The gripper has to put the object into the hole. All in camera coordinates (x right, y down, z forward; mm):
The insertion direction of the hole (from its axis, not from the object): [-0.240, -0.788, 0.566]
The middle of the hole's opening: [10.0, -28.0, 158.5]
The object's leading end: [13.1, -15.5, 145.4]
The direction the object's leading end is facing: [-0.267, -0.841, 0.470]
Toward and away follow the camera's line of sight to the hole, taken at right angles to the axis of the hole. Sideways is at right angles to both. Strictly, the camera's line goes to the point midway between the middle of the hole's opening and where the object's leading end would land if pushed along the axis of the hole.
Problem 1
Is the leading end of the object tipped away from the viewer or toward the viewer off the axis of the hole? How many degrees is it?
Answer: Toward, 6.5 degrees

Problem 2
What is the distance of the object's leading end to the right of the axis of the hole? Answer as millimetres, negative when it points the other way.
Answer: -0.2

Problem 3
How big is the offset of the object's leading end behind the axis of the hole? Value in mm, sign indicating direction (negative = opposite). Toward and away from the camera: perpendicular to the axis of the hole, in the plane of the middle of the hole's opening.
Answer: -3.6
